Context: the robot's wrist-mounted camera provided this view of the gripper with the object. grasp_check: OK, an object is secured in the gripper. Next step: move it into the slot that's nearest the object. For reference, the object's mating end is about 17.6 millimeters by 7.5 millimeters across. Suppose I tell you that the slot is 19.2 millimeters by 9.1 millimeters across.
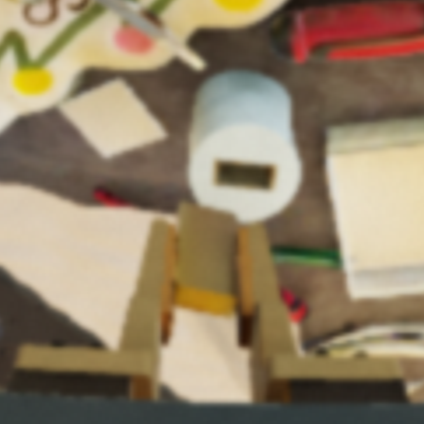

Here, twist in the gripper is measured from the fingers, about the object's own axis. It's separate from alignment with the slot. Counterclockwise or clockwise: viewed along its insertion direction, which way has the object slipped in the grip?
It has slipped clockwise in the grip.
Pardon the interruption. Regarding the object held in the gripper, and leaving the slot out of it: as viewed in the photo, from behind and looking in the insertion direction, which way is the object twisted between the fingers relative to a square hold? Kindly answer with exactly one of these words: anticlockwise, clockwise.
clockwise
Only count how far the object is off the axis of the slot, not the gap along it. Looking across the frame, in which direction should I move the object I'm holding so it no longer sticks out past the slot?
To the right.
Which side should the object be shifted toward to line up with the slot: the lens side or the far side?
the far side
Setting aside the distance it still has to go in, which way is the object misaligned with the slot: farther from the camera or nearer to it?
Nearer
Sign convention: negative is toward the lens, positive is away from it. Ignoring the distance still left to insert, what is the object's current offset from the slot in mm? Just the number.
-4.2
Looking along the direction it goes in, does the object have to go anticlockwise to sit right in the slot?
Yes
